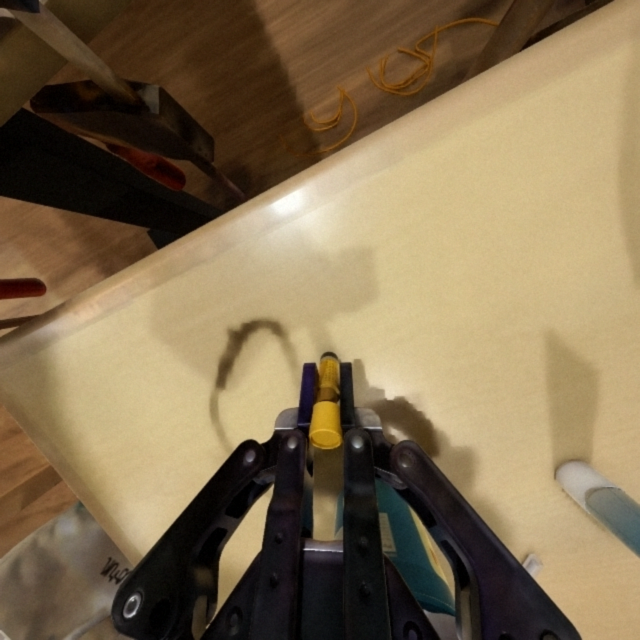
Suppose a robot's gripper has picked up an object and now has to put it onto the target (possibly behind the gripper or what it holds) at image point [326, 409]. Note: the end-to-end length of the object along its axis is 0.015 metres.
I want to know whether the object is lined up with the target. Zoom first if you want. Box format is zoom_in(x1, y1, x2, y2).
zoom_in(300, 360, 400, 460)
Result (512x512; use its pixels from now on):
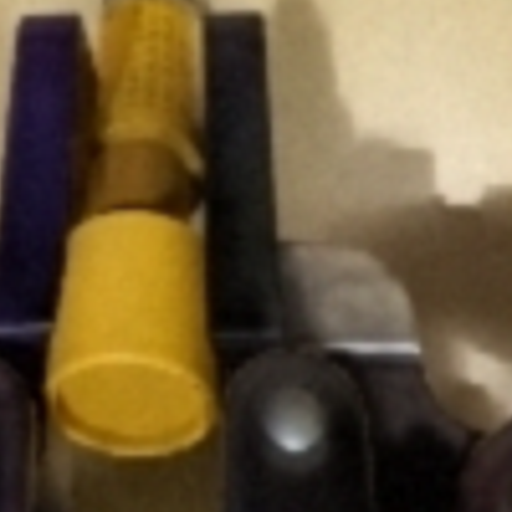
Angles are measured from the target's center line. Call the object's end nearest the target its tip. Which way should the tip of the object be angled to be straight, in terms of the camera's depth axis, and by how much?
Away from the camera, 18°
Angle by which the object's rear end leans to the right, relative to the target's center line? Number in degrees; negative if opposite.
0
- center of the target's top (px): (136, 252)
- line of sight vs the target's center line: 35 degrees
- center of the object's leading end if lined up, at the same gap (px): (135, 273)
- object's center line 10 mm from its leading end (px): (132, 353)
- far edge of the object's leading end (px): (135, 306)
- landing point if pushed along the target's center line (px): (139, 238)
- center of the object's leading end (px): (138, 259)
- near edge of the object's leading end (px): (140, 208)
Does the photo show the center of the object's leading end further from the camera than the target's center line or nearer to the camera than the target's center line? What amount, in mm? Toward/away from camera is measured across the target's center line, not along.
1.7 mm nearer
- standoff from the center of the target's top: 3.5 mm
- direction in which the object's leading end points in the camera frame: [0.07, -0.52, 0.85]
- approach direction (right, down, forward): [0.06, -0.22, 0.97]
